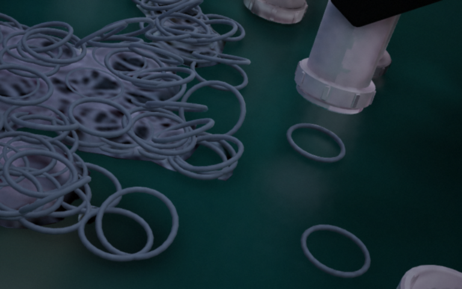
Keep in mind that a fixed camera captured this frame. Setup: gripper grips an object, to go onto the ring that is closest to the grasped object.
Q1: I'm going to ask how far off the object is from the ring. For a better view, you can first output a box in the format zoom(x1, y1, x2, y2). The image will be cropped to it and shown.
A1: zoom(230, 0, 430, 200)
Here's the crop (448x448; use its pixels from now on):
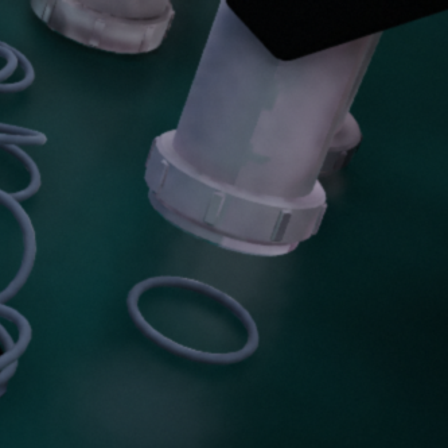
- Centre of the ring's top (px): (194, 315)
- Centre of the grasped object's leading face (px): (221, 221)
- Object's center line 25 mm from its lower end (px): (271, 84)
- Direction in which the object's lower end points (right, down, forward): [-0.28, 0.87, 0.41]
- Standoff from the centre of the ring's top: 19.1 mm
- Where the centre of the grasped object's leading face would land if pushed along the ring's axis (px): (185, 311)
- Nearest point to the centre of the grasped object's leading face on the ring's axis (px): (231, 225)
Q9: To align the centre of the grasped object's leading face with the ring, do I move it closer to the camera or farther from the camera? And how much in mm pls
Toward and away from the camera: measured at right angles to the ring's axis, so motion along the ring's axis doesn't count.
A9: Closer, 0.2 mm
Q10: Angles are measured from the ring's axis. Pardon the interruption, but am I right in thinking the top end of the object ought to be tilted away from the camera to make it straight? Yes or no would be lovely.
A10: No
